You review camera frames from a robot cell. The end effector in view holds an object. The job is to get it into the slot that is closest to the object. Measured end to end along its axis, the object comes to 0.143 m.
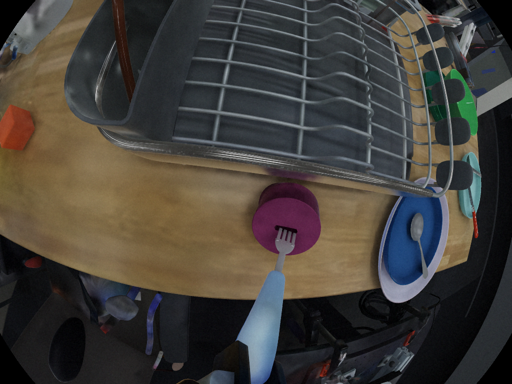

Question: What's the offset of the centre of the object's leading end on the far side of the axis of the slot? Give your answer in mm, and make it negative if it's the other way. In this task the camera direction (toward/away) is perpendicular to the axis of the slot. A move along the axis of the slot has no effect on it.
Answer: 1
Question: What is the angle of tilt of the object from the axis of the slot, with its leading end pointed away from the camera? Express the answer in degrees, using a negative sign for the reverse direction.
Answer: -3
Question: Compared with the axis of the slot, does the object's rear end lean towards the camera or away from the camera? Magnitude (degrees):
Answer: away, 3°
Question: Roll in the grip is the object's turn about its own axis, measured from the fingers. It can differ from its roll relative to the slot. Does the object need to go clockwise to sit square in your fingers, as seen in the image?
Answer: Yes
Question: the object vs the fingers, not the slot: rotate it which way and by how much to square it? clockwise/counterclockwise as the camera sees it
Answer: clockwise, 24°
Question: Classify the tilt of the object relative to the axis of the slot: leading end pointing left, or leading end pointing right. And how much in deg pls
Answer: right, 2°
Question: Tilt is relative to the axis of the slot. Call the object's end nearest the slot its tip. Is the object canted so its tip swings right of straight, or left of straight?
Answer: Right
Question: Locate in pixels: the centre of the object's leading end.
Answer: [287, 230]
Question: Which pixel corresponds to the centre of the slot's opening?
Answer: [285, 229]
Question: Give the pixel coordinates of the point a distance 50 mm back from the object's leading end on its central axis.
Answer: [279, 268]
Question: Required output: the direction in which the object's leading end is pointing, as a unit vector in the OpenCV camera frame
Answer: [0.26, -0.44, 0.86]
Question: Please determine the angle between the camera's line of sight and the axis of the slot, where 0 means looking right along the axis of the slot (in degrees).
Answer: 35°
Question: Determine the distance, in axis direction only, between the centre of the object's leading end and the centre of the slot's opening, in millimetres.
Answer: 1 mm
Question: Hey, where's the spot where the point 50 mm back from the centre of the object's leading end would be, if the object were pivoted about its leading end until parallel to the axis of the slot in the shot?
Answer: [282, 266]
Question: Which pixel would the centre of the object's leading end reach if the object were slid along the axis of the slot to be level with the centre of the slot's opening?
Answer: [287, 230]
